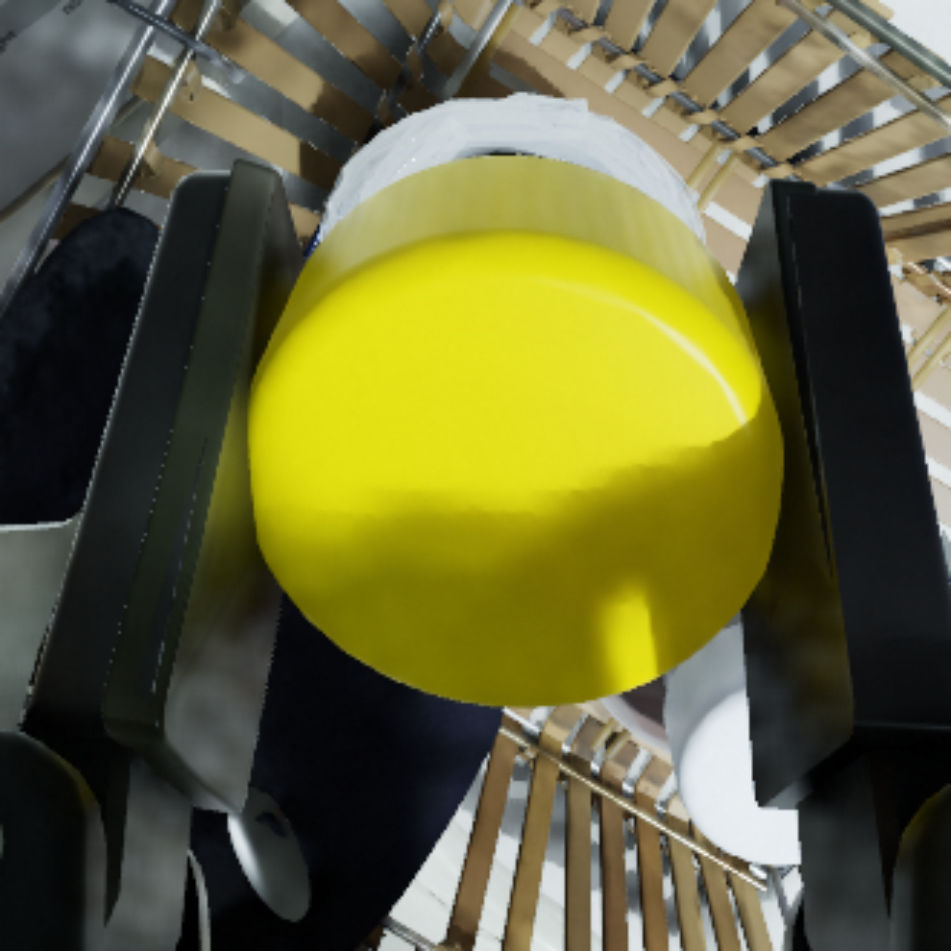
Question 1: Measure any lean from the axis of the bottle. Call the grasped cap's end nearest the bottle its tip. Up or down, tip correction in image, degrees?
Down 18°

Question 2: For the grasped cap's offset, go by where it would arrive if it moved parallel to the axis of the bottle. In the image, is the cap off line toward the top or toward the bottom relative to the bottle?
Toward the bottom

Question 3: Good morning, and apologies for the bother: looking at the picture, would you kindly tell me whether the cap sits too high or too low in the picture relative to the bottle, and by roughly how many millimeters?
Too low, by 7.0 mm

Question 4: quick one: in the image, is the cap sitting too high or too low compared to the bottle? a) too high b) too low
b
